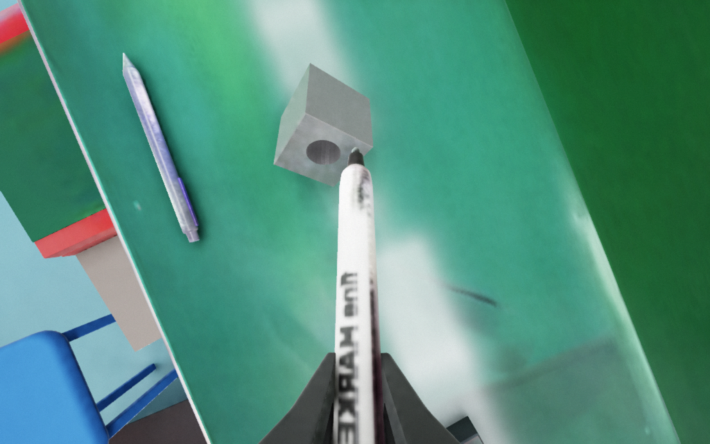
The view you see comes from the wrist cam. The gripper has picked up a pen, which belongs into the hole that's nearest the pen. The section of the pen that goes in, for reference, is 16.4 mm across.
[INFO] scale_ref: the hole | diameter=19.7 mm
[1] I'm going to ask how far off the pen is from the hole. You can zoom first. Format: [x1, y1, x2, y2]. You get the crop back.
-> [280, 70, 450, 240]
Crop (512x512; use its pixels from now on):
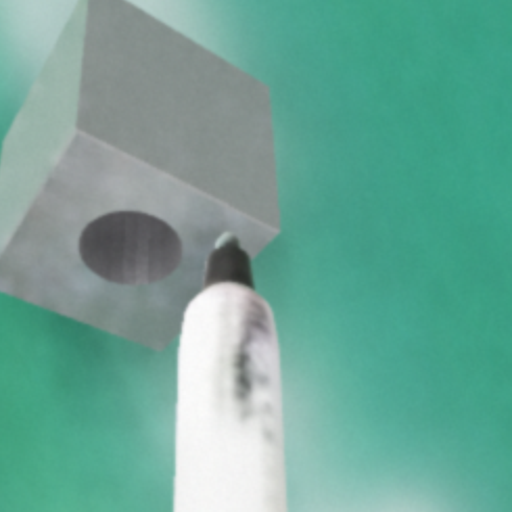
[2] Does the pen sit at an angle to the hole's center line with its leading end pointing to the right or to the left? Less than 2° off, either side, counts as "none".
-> none
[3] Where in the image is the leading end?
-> (228, 235)
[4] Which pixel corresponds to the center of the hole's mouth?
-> (130, 250)
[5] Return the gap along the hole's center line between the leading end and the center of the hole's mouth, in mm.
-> 4.2 mm
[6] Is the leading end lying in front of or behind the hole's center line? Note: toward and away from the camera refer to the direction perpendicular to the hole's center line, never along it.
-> In front
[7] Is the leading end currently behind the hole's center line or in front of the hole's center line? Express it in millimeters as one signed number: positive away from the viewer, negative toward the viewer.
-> -8.4
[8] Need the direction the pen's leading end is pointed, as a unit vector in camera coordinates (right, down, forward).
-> [-0.01, -0.86, 0.51]
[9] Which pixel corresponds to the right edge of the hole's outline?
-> (183, 251)
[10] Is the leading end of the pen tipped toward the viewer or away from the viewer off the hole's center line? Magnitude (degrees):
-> Away, 1°
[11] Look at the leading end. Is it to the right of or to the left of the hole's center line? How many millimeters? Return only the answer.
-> Right, 17.9 mm
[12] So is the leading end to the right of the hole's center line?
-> Yes
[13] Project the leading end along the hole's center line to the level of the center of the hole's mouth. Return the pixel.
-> (227, 218)
